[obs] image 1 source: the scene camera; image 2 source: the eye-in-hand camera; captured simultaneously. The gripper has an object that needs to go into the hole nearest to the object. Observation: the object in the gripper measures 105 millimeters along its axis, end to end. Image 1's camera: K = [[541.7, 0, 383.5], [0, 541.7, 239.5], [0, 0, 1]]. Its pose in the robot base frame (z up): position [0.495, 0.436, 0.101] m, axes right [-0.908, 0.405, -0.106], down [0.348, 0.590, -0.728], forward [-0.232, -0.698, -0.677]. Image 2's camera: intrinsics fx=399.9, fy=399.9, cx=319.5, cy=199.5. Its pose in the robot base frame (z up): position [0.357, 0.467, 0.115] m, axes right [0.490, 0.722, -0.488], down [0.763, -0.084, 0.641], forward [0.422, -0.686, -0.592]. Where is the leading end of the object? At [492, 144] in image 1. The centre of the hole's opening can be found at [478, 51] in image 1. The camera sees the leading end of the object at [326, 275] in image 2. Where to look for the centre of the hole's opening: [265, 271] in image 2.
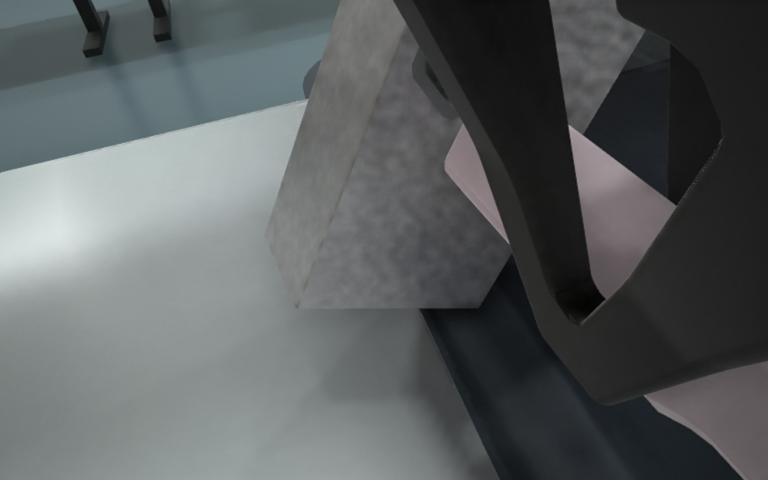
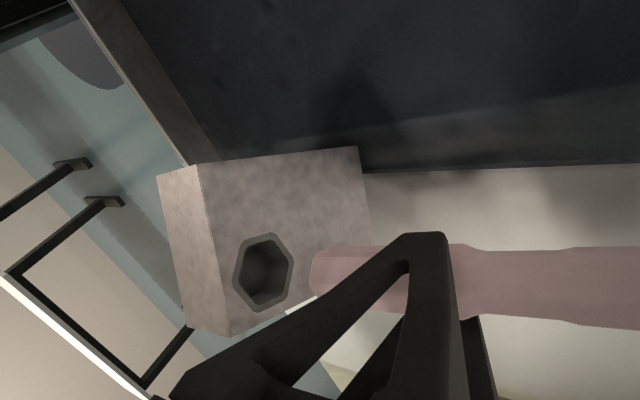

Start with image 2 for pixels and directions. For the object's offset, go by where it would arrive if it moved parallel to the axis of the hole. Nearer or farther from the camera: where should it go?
nearer
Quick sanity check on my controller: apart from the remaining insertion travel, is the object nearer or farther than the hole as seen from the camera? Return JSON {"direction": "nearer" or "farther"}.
{"direction": "farther"}
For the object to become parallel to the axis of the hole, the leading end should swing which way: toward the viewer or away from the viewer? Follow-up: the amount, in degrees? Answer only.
2 degrees away
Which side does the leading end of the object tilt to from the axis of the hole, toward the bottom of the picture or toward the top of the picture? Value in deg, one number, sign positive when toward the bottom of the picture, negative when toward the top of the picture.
1
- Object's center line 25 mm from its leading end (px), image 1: [574, 220]
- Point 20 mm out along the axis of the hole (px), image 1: [534, 88]
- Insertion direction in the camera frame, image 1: [-0.40, -0.59, 0.70]
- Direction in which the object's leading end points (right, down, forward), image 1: [-0.40, -0.62, 0.68]
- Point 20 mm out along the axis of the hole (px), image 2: [299, 273]
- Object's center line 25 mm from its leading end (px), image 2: [381, 277]
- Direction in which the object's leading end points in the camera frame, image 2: [-0.74, 0.10, 0.66]
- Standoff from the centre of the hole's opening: 21.6 mm
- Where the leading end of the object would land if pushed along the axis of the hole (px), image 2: [288, 273]
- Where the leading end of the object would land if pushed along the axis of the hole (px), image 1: [439, 98]
